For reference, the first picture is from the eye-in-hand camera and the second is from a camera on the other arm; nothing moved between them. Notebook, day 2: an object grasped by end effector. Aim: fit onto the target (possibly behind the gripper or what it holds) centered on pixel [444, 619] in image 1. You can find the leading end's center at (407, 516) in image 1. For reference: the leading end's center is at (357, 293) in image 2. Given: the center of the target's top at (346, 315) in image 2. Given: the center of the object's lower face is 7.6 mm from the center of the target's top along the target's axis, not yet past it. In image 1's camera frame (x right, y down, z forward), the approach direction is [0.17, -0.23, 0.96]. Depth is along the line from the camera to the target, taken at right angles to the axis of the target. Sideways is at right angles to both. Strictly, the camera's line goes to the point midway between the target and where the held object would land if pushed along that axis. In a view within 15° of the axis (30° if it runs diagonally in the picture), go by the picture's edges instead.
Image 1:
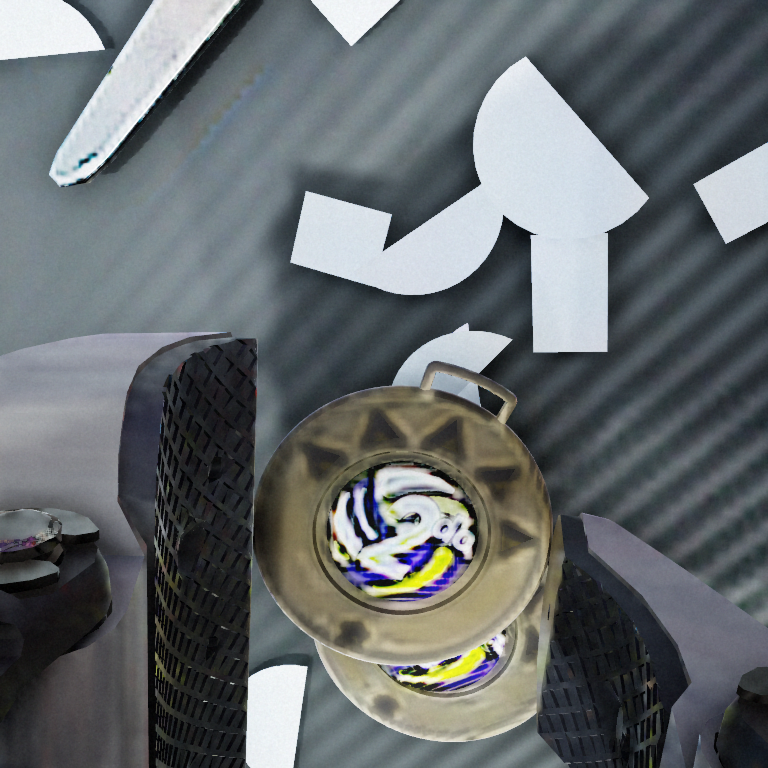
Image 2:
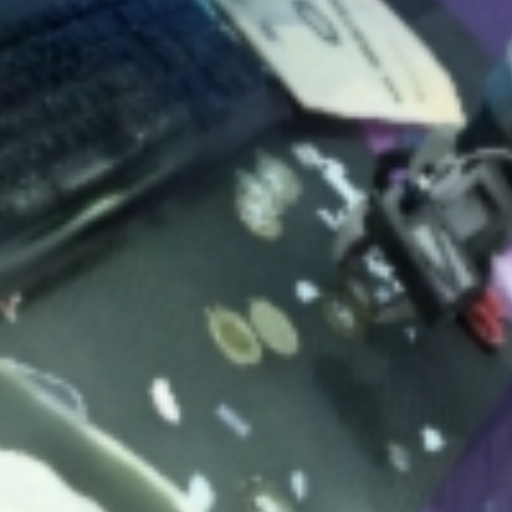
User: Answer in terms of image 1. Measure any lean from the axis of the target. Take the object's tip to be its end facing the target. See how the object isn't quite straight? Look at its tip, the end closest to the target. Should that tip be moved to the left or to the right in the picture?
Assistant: Right
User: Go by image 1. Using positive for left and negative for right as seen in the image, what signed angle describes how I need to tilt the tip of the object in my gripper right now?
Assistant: -9°
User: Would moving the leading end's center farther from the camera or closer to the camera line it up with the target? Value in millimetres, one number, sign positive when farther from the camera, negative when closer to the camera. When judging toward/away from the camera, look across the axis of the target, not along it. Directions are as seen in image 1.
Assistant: 17.2
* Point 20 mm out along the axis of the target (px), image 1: (429, 709)
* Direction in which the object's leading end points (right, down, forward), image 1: [0.02, -0.25, 0.97]
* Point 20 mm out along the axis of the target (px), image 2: (364, 293)
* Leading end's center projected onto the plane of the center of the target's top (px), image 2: (350, 301)
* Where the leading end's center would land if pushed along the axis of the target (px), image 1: (414, 494)
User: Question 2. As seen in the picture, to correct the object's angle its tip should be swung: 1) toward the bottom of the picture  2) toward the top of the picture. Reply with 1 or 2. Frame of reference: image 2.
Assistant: 1
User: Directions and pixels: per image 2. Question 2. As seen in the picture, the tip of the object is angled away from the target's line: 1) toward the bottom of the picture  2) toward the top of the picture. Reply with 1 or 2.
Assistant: 2
